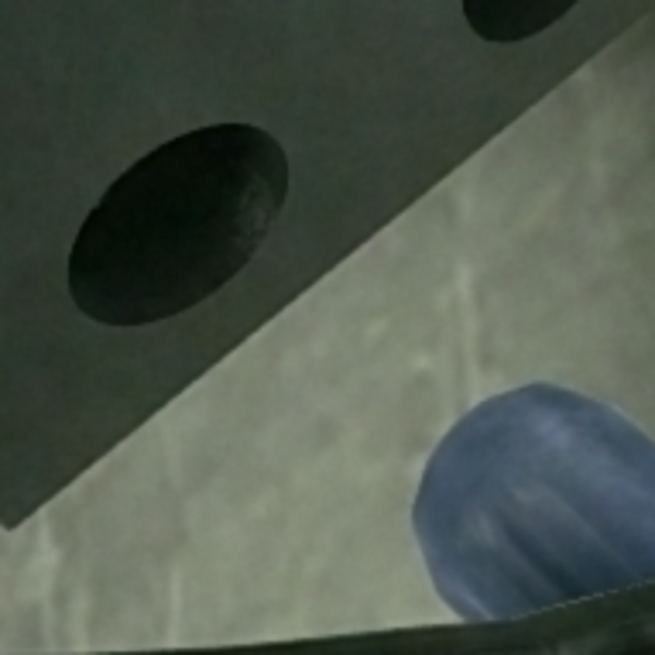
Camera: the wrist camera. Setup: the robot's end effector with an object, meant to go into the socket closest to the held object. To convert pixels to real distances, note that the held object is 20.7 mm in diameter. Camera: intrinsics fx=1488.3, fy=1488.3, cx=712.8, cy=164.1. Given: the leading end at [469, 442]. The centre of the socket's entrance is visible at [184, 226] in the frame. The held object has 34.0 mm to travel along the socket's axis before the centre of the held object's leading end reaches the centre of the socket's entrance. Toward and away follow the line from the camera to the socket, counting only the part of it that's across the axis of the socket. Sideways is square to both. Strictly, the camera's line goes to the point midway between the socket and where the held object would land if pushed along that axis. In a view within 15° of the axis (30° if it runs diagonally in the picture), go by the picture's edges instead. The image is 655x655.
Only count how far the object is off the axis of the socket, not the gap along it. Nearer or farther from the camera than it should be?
farther
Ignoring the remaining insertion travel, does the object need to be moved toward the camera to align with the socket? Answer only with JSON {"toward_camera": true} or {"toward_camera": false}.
{"toward_camera": true}
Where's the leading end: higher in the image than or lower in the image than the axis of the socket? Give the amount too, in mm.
4 mm higher
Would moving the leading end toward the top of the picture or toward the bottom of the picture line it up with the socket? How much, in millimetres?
4 mm down
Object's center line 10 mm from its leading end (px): [552, 521]
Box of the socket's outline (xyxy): [68, 123, 288, 325]
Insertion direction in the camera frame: [-0.73, -0.57, 0.39]
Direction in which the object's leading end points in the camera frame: [-0.73, -0.57, 0.38]
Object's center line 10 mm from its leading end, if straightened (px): [551, 521]
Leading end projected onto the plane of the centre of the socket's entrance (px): [227, 207]
